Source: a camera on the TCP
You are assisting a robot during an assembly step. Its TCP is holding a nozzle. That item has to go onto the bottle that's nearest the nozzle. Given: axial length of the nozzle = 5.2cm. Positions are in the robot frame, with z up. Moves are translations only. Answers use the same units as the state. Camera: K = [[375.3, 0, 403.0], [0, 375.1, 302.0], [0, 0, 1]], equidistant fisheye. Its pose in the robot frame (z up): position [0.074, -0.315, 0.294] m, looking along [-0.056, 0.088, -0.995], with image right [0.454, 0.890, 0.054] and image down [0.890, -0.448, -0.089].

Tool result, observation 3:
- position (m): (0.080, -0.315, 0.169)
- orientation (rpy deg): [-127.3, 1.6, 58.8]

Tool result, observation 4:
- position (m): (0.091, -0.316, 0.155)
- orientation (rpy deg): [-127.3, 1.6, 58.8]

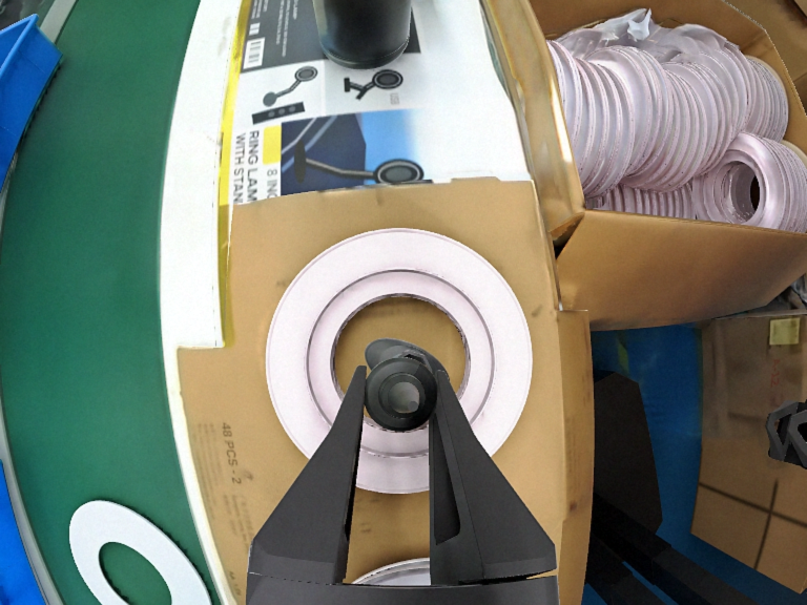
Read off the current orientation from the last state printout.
[-127.3, 1.6, 58.8]

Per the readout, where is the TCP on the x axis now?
0.091

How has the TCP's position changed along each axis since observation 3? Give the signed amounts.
(0.011, -0.001, -0.014)

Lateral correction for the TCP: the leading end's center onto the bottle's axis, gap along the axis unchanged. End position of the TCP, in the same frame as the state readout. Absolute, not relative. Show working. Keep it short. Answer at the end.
Now at (0.091, -0.316, 0.155)
Move by (0.000, 0.008, 0.000)
x: 0.091 + 0.000 = 0.091
y: -0.316 + 0.008 = -0.308
z: 0.155 + 0.000 = 0.155
Answer: (0.091, -0.308, 0.155)

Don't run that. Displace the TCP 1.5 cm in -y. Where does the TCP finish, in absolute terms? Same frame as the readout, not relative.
(0.091, -0.331, 0.155)
